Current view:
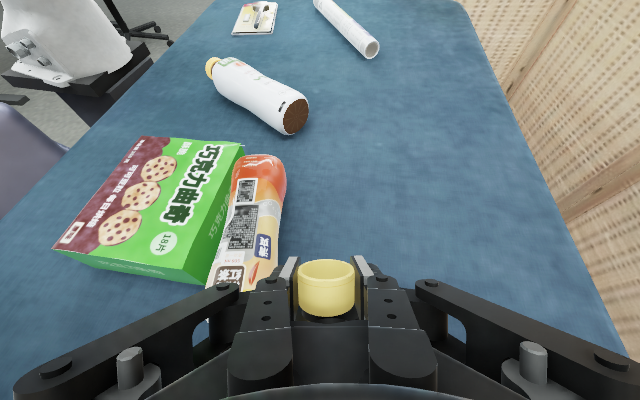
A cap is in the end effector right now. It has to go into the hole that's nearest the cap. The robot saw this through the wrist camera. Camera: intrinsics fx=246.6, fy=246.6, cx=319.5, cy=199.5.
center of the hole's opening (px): [330, 310]
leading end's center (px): [326, 302]
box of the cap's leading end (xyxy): [298, 289, 354, 318]
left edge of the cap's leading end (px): [298, 302]
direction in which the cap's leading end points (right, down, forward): [0.02, 0.99, 0.10]
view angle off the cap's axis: 62 deg
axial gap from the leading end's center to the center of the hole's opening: 4.1 mm
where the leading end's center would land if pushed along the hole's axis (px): [326, 309]
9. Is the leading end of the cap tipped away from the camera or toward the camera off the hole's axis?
away
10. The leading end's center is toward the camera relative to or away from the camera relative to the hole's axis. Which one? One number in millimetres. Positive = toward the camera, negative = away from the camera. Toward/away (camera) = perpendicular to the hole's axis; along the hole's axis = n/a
-1.6
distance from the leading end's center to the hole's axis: 2.8 mm
